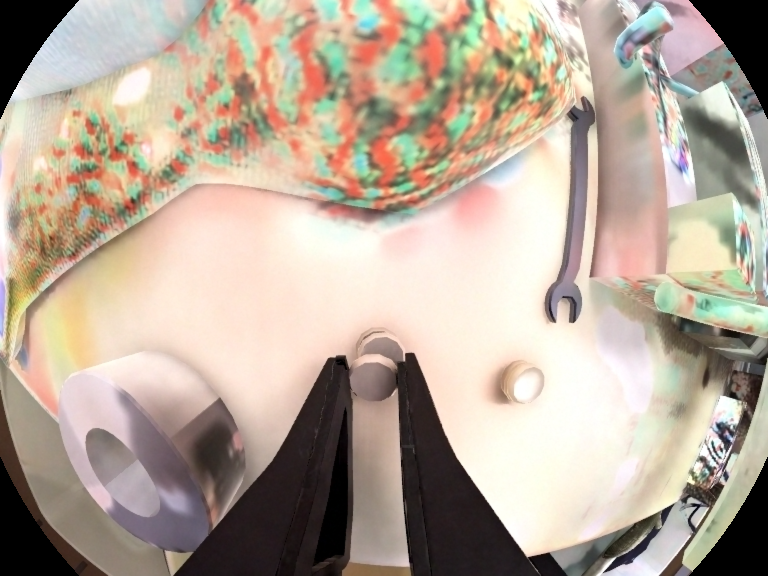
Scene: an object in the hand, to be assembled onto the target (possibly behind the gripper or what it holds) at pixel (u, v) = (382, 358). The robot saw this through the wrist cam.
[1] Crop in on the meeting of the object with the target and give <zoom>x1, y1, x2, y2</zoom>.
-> <zoom>310, 320, 420, 430</zoom>
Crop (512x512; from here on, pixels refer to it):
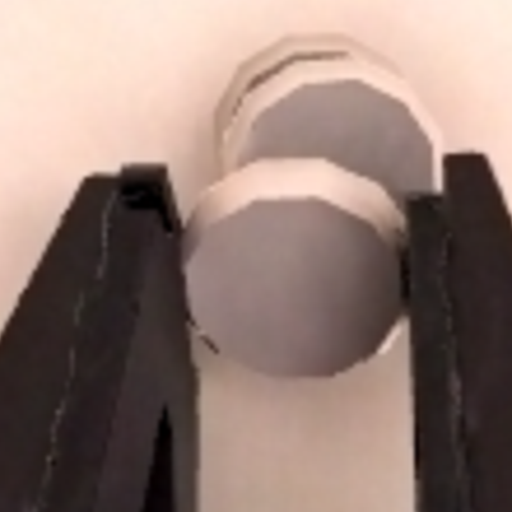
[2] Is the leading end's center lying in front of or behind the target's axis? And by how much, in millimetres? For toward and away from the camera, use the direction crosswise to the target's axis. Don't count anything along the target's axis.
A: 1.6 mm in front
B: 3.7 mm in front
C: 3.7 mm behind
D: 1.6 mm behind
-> C
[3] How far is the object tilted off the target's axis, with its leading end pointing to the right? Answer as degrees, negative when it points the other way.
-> +9
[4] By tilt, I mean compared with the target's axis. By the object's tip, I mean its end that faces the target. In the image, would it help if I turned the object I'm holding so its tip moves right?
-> No
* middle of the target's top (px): (336, 176)
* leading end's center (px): (298, 257)
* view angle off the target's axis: 15°
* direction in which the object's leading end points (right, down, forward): [0.02, -0.22, 0.98]
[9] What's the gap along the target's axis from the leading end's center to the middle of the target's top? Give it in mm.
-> Can't tell exactly when looking along the axis: about 0 to 11 mm. A look from the side would help.
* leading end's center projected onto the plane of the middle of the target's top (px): (294, 239)
